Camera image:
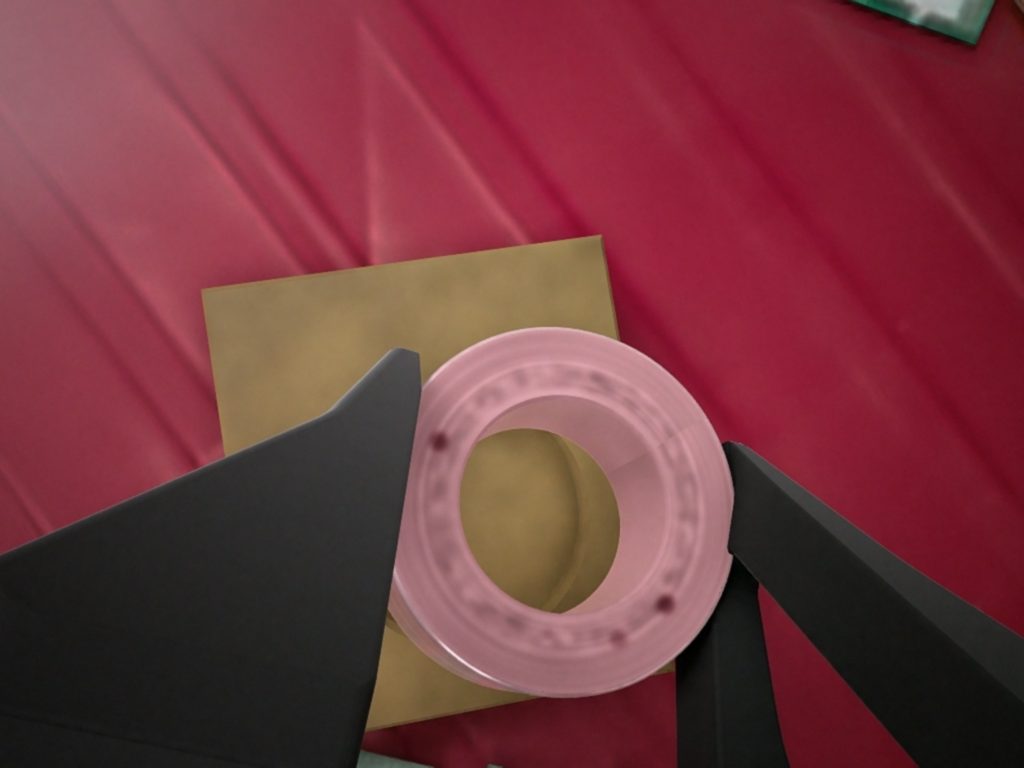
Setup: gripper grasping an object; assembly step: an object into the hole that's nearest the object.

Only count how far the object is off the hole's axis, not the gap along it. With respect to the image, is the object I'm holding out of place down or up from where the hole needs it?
up
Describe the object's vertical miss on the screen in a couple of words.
Too far up
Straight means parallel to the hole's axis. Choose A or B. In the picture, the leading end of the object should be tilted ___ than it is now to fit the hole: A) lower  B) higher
B
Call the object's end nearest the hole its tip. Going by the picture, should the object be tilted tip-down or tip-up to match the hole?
tip-up
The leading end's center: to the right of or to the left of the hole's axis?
right
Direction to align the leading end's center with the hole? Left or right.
left
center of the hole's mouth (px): (462, 518)
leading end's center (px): (529, 521)
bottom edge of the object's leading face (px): (537, 692)
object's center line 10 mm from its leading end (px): (550, 510)
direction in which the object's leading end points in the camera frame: [-0.24, 0.25, 0.94]
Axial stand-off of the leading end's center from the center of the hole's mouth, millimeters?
Unclear from nearly end-on: roughly 28 to 45 mm. A side view would settle it.
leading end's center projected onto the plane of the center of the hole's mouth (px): (496, 507)
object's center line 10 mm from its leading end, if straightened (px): (540, 526)
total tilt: 13°
